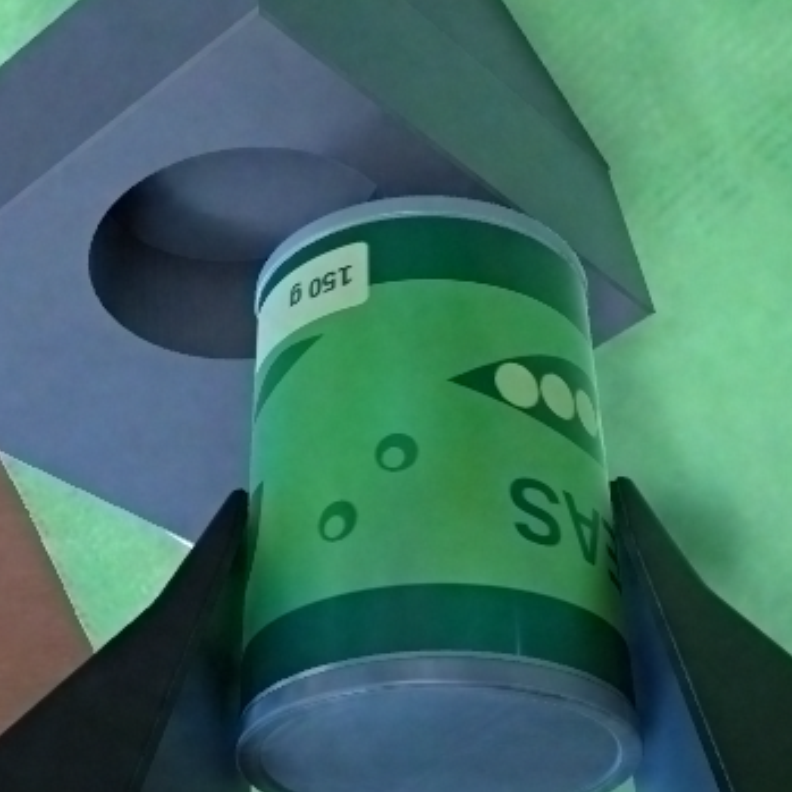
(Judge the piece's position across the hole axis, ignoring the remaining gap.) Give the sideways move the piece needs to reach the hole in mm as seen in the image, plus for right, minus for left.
-22.7 mm
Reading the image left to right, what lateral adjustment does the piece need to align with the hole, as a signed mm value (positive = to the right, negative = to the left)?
-22.7 mm
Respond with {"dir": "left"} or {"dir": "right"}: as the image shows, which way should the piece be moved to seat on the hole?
{"dir": "left"}
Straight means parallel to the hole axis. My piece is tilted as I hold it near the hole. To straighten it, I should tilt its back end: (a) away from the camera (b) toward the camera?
b
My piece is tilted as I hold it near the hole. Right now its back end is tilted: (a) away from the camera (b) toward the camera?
a
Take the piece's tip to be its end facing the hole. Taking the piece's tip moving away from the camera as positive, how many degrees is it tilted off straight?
-5°
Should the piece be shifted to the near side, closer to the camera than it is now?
No
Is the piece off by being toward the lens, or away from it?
Toward the lens, 3.7 mm.
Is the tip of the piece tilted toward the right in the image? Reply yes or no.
yes
